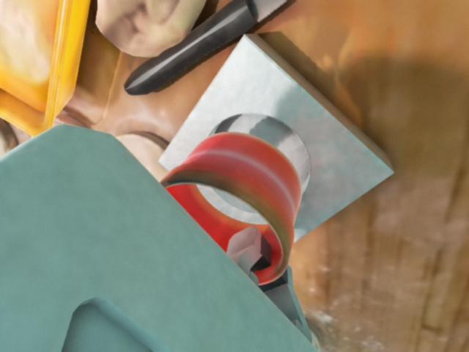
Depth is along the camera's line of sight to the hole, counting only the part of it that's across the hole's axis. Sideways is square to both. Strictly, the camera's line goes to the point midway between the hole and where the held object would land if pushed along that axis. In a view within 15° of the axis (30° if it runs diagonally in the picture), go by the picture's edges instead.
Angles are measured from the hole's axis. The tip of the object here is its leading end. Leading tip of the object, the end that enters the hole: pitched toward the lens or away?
Toward the lens
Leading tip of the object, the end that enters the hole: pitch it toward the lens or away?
Away
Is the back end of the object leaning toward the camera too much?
No
